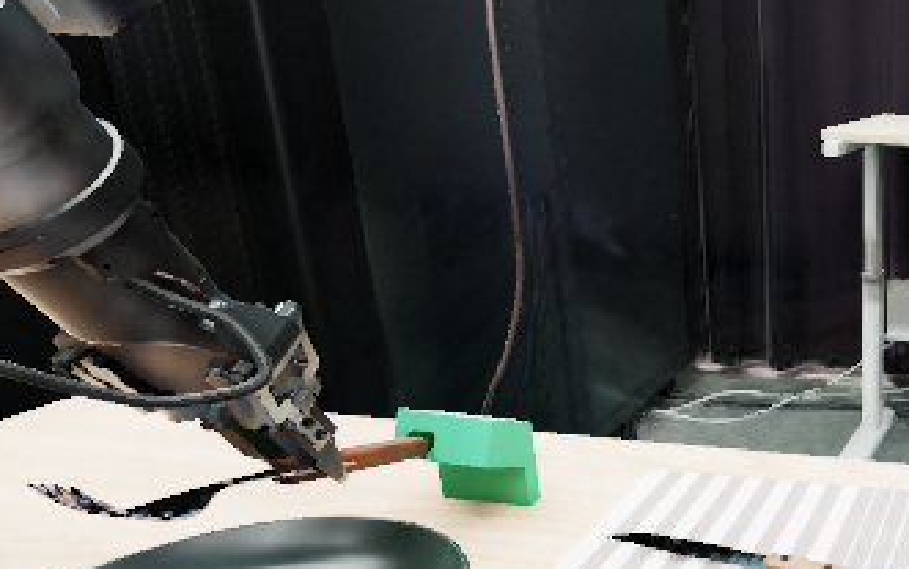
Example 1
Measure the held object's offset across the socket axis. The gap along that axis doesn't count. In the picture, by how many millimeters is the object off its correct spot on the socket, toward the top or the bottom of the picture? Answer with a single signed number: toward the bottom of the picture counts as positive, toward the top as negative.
+3.4 mm
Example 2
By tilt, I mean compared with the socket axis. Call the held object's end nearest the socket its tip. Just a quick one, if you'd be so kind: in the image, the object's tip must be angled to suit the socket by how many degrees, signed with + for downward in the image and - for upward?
+8°
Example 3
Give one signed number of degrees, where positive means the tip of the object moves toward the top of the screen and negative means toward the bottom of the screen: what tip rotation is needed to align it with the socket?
-8
